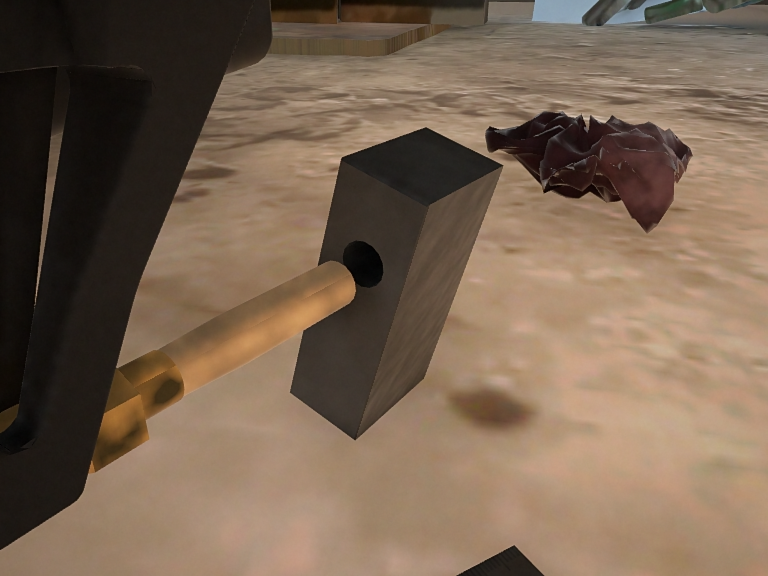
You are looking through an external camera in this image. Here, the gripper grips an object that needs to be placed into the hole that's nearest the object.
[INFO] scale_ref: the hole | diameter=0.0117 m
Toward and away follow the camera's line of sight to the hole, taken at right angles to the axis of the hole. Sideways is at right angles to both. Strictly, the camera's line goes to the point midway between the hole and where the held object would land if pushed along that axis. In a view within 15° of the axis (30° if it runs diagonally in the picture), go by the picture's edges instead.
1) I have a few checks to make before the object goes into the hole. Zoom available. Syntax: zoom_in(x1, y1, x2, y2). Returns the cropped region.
zoom_in(160, 150, 380, 370)
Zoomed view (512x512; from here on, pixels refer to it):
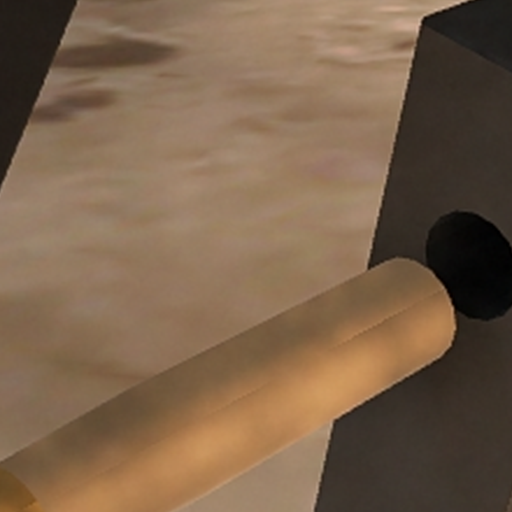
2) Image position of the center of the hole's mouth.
x=471, y=266
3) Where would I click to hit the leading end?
x=411, y=309
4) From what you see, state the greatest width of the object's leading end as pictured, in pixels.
109 px
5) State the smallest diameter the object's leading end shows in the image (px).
76 px
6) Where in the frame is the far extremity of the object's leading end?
x=379, y=328
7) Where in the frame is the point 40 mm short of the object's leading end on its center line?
x=91, y=483
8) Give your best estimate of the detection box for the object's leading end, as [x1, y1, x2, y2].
[370, 257, 454, 361]
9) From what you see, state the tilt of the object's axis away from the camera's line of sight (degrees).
46°
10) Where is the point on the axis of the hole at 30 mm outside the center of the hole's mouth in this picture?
x=270, y=382
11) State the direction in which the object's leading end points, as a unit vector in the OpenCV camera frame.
[0.58, -0.35, 0.74]
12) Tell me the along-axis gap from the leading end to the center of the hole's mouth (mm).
9.1 mm
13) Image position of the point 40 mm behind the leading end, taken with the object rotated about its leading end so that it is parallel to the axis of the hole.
x=99, y=492
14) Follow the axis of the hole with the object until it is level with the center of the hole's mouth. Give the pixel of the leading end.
x=466, y=277
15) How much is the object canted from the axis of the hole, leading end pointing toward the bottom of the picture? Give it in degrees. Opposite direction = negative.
1
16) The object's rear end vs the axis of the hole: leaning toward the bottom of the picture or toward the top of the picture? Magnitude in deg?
up, 1°
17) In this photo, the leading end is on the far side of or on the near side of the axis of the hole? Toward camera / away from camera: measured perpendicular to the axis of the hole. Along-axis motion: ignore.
far side
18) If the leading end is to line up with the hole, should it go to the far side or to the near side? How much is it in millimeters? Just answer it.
near side, 1.5 mm
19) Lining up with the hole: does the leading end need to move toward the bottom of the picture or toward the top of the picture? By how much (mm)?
up, 0.7 mm
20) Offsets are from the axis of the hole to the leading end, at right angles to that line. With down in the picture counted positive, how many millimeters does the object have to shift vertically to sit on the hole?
-0.7 mm
